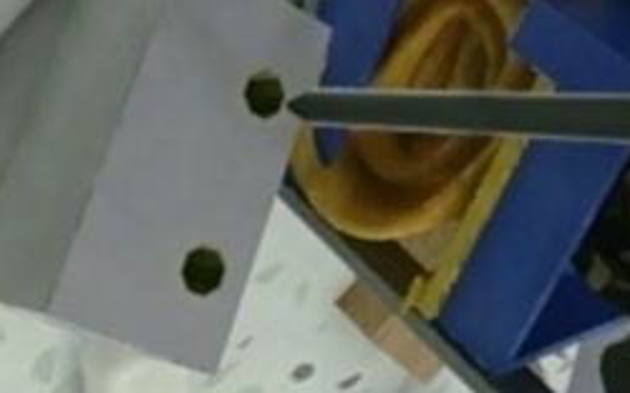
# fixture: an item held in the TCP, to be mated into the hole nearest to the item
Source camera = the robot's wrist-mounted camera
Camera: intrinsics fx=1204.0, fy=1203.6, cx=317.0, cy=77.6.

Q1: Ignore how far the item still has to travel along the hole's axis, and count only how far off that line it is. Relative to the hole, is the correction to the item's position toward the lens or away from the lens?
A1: Away from the lens
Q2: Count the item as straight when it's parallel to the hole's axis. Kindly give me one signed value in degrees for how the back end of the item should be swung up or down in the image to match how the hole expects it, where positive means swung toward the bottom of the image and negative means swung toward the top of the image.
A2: -3°
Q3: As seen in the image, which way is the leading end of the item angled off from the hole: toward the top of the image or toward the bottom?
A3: top
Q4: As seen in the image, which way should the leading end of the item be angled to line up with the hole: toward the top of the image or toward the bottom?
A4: bottom
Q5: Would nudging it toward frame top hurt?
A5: No
